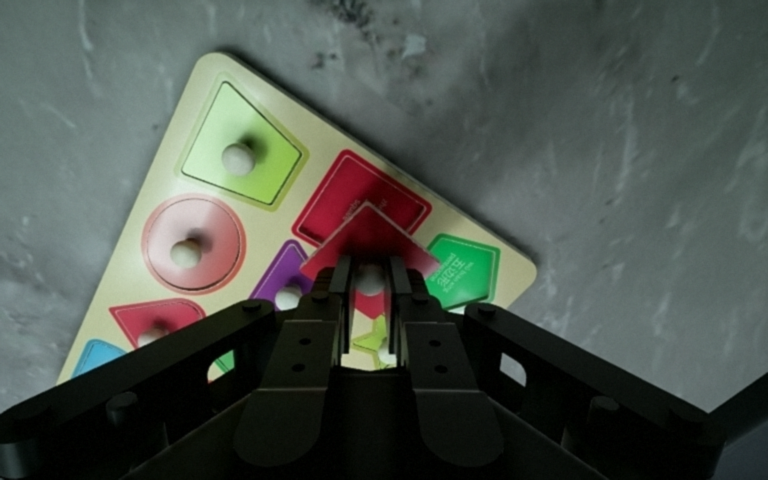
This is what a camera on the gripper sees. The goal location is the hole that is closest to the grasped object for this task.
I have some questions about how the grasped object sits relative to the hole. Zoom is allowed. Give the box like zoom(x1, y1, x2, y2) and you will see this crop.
zoom(220, 110, 500, 390)
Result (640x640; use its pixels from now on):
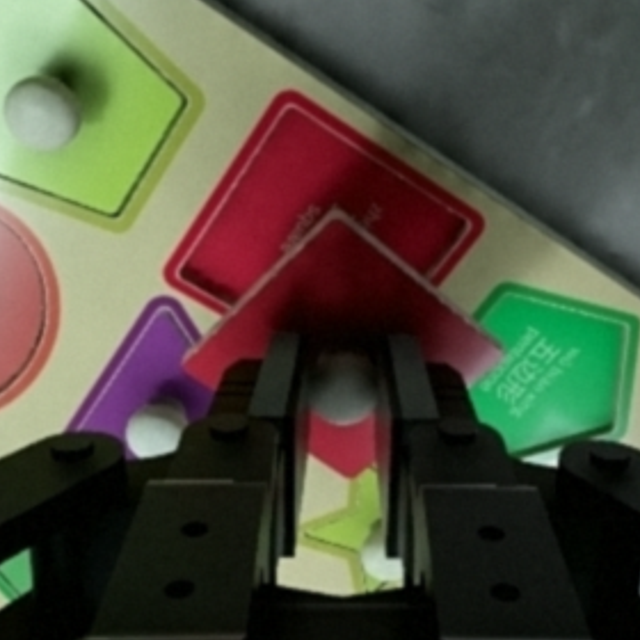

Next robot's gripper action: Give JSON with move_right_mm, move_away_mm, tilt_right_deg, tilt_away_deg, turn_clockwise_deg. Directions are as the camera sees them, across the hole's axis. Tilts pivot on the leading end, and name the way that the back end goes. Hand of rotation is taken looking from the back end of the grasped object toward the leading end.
{"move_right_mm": -5.0, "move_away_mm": -9.0, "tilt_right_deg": 0, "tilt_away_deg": -5, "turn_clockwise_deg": -9}

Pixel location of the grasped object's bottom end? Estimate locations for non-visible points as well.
[344, 351]

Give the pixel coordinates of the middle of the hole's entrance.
[322, 250]

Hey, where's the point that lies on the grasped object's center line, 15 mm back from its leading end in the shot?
[343, 404]

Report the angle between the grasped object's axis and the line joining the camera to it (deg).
37°

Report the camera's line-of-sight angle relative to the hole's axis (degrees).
25°

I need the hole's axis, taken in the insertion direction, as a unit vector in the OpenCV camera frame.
[-0.02, -0.46, 0.89]

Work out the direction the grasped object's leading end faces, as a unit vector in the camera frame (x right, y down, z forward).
[-0.02, -0.54, 0.84]

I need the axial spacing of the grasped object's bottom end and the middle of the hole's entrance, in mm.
24.1 mm

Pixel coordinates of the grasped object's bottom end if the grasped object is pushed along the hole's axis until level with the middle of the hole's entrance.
[345, 290]

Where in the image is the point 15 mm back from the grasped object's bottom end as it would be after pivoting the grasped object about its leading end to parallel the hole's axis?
[343, 397]
